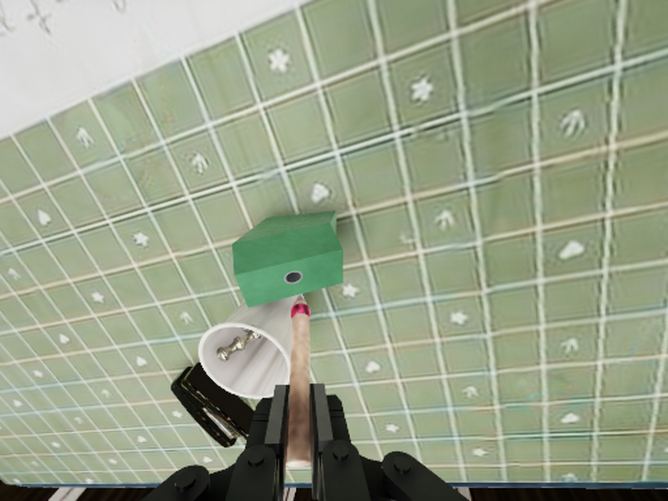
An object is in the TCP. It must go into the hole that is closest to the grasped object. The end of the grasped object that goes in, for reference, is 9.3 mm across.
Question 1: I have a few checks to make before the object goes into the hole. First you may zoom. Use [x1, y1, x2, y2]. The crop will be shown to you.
[220, 240, 360, 380]
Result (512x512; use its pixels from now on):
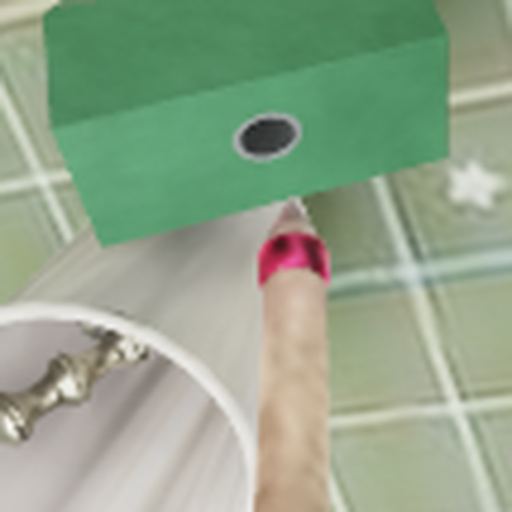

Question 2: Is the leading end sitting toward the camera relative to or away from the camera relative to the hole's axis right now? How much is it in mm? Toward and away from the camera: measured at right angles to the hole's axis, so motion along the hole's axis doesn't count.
Away, 5.0 mm

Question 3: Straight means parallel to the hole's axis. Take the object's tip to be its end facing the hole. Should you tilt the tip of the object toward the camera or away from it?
toward

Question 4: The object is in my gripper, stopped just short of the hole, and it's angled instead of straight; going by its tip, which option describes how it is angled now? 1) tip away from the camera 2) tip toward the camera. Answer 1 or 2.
1

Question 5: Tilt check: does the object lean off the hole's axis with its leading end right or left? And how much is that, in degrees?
Right, 11.9°

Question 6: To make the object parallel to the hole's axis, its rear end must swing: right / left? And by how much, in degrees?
Right, 11.9°

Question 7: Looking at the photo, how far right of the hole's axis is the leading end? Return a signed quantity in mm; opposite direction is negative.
1.1

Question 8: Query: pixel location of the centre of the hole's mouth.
(267, 137)

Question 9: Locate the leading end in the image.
(290, 198)

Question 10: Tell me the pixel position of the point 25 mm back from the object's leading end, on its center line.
(290, 318)

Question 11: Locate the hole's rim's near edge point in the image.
(262, 119)

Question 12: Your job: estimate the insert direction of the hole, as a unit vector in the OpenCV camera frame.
[-0.30, -0.66, 0.69]

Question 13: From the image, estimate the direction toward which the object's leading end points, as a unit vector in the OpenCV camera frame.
[-0.09, -0.66, 0.74]

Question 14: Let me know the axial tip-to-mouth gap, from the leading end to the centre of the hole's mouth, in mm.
11.4 mm

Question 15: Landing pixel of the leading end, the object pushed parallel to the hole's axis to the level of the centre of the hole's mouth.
(277, 152)

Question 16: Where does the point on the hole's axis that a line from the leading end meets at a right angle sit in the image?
(280, 184)

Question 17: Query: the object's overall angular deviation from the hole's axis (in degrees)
12.3°
